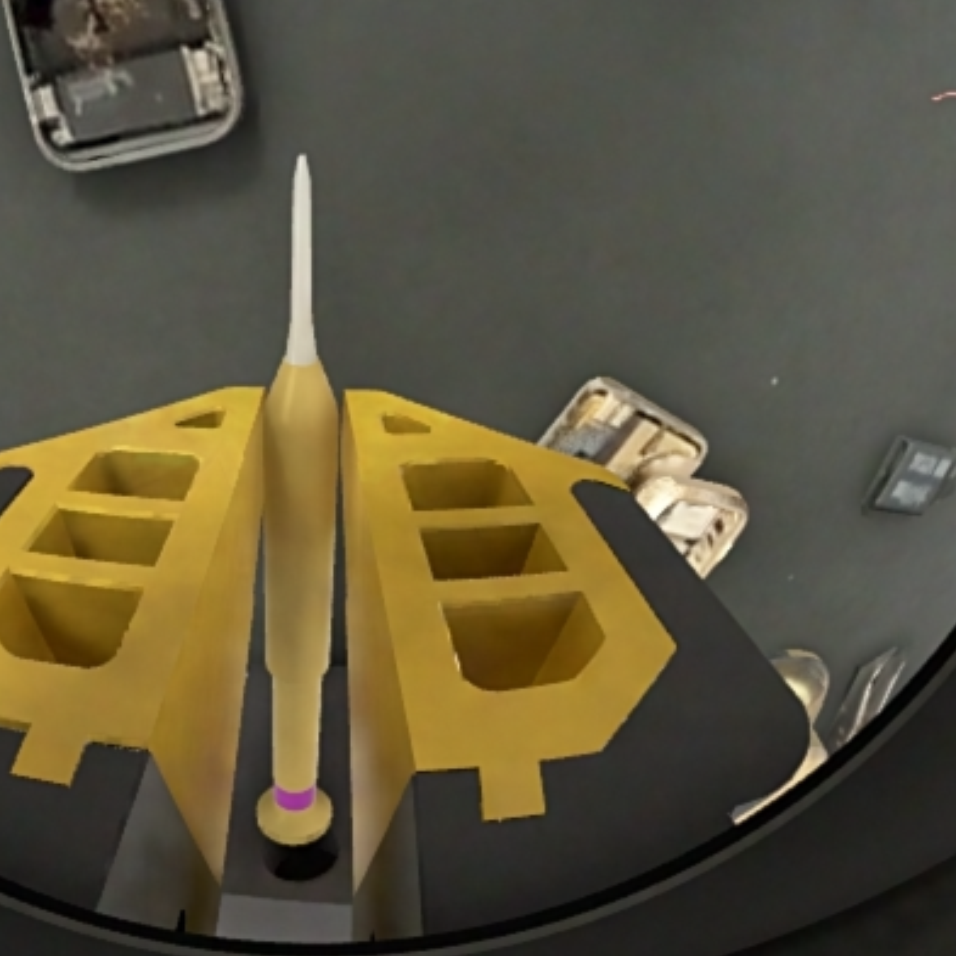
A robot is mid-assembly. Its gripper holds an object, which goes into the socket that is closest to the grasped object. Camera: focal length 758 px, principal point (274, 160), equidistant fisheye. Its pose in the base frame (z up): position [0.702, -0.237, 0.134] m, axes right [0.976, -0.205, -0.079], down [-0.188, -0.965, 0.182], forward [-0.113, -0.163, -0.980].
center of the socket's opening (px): (300, 850)
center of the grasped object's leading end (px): (294, 818)
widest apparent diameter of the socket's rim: 79 px
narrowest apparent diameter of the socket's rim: 60 px
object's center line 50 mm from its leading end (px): (297, 658)
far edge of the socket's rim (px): (290, 822)
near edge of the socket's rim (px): (310, 880)
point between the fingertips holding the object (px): (301, 417)
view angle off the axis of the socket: 29 degrees
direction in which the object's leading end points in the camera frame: [0.00, 0.99, 0.15]
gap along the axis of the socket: 7 mm
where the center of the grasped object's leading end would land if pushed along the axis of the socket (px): (299, 835)

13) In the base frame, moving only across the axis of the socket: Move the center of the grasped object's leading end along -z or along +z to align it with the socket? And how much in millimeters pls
+z, 4 mm

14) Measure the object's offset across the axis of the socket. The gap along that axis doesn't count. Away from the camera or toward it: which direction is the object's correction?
Toward the camera.

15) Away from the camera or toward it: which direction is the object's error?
Away from the camera.

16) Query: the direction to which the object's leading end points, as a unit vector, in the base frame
[-0.20, -0.98, 0.03]

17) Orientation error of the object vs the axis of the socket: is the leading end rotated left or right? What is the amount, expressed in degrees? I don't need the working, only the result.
left, 9 degrees

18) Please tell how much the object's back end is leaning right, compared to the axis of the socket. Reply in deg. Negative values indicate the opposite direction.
9

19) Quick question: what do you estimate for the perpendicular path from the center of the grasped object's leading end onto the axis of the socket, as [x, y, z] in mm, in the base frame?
[0.3, 0.0, 3.9]
